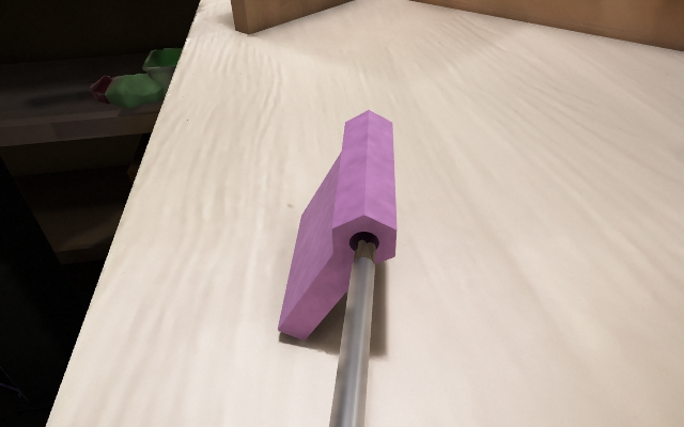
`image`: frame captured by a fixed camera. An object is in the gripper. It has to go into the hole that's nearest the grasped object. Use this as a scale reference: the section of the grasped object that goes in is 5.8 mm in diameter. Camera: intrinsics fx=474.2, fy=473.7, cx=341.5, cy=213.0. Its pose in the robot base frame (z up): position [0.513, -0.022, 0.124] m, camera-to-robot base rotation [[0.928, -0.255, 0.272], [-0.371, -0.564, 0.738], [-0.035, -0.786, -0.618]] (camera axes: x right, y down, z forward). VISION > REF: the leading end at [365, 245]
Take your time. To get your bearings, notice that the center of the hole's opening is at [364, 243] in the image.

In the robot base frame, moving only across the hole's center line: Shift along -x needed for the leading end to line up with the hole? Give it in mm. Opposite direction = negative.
0

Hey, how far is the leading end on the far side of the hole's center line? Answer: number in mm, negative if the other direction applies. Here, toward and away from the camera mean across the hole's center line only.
0

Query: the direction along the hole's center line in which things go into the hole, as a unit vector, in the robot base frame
[0.43, 0.90, 0.00]

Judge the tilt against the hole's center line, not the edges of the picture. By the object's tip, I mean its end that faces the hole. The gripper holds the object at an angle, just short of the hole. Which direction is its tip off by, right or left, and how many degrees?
Right, 2 degrees

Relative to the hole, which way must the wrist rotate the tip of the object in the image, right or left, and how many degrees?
Left, 2 degrees

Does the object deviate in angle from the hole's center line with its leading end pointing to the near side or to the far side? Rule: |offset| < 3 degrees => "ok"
far side

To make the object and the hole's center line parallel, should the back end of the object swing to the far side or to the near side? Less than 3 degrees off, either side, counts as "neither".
far side

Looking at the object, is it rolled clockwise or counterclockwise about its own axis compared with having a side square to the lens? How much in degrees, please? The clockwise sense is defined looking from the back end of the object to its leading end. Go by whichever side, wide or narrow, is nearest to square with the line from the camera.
13 degrees clockwise

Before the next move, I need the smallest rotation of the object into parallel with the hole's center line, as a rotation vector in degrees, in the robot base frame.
[9, -4, 2]

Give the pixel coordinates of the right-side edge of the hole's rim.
[379, 243]

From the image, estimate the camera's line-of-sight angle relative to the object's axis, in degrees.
32

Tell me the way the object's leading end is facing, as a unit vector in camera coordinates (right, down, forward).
[0.10, -0.47, 0.87]

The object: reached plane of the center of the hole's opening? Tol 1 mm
yes

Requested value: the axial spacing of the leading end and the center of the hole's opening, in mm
1

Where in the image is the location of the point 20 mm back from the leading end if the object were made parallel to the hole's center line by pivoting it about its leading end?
[363, 302]
